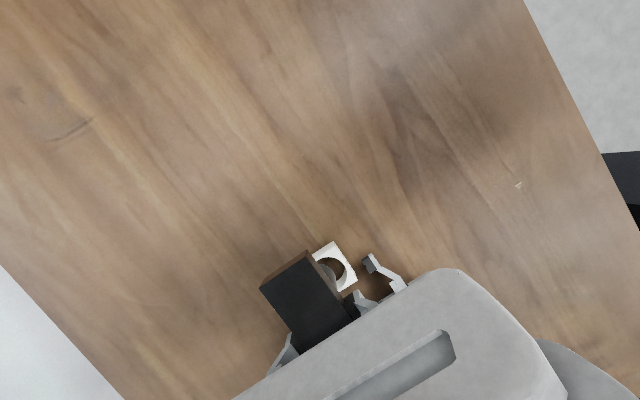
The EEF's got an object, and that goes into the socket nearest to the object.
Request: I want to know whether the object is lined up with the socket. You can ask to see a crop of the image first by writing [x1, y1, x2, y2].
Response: [270, 230, 370, 330]
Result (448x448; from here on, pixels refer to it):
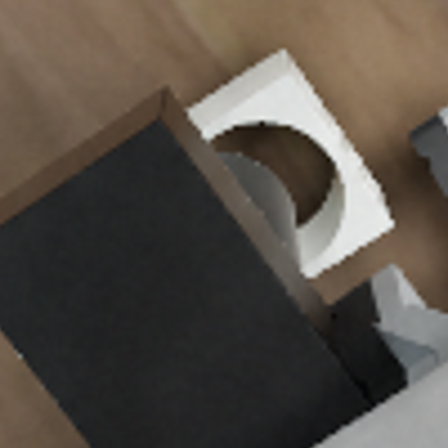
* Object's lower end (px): (221, 222)
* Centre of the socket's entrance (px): (261, 201)
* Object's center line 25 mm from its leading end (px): (220, 277)
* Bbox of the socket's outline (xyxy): [179, 122, 344, 279]
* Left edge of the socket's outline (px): (178, 206)
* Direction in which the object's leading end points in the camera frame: [0.01, -0.11, 0.99]
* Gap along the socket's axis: 3.3 mm
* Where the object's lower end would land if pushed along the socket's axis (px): (221, 215)
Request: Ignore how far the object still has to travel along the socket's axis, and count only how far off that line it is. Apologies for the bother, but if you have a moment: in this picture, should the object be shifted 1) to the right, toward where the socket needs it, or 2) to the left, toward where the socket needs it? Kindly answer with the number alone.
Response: 1
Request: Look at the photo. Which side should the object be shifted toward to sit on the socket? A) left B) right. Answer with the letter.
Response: B
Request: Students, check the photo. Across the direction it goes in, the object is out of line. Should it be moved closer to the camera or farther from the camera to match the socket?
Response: Closer
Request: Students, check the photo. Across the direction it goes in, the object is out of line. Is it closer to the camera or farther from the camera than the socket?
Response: Farther
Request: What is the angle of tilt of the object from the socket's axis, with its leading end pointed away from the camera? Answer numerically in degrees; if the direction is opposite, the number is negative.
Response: 1
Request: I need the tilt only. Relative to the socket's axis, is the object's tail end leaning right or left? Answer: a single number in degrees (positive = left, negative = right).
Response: 1
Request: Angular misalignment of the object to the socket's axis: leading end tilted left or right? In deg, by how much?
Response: 1° right
